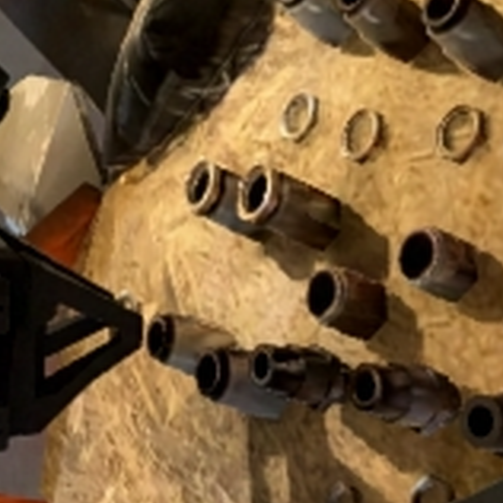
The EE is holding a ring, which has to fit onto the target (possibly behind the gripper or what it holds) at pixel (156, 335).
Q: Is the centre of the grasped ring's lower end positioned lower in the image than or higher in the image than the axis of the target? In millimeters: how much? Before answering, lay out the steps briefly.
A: Leading end at x=127, y=323, target at x=156, y=335
Gap along the axis ≈ 18.7 mm
Pushed straight on, it lands at x=157, y=332
Its miss has a component of 4.0 px toward the top of the picture
Scale that way ≈ 2.15 px/mm
Offset = 4.0 / 2.15 = 1.9 mm
So: Higher, 1.9 mm

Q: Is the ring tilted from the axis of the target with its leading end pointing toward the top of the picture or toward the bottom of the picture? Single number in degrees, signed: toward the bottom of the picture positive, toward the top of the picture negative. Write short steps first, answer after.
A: Leading end at x=127, y=323
10 mm back along its center line: x=112, y=318
If it were straight, that would be at x=111, y=318
The difference has a component of 0.0 px toward the bottom of the picture
At about 2.26 px/mm, that's 0.0 / 2.26 = 0.0 mm
Its tail end leans asin(0.0 / 10) = 0° that way
So: 0
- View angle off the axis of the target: 57°
